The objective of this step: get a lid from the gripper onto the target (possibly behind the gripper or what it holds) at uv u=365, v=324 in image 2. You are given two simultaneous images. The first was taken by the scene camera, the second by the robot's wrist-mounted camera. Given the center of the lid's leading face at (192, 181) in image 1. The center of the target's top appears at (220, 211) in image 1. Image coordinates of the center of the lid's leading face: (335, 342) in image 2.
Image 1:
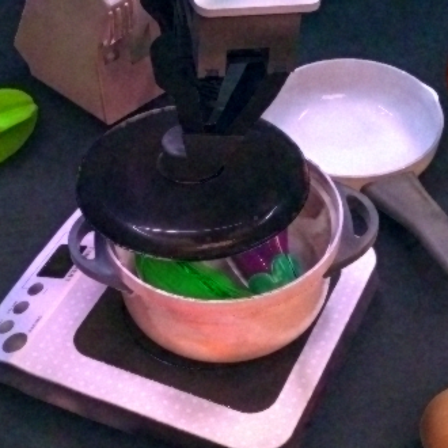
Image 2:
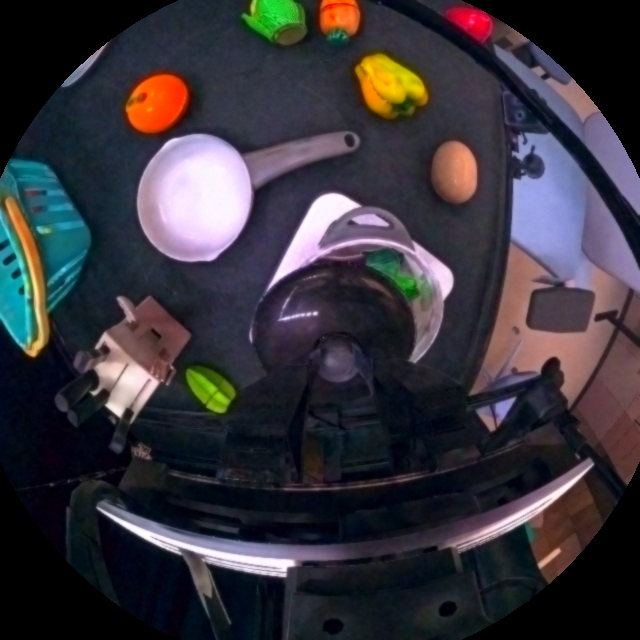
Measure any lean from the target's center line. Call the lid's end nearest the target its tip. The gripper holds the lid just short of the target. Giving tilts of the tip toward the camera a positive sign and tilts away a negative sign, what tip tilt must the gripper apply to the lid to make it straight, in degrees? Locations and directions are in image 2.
+2°

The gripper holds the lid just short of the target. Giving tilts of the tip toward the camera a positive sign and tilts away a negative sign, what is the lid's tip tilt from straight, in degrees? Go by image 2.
-2°

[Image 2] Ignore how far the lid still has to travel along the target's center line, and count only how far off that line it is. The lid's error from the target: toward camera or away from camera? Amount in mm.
Away from camera, 7.3 mm.

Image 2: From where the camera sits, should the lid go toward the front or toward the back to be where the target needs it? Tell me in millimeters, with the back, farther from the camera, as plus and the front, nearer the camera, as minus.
-7.3 mm
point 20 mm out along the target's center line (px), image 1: (219, 180)
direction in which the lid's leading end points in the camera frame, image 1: [0.05, 0.66, 0.75]
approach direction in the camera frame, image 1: [0.08, 0.64, 0.76]
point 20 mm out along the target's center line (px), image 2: (371, 341)
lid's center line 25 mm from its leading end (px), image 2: (336, 365)
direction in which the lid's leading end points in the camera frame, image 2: [0.01, -0.48, 0.88]
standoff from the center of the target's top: 2.7 mm
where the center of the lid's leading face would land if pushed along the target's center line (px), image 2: (334, 340)
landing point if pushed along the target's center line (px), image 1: (192, 185)

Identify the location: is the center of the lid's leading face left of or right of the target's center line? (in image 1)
left

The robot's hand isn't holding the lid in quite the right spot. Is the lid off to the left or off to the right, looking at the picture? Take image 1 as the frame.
It's off to the left.
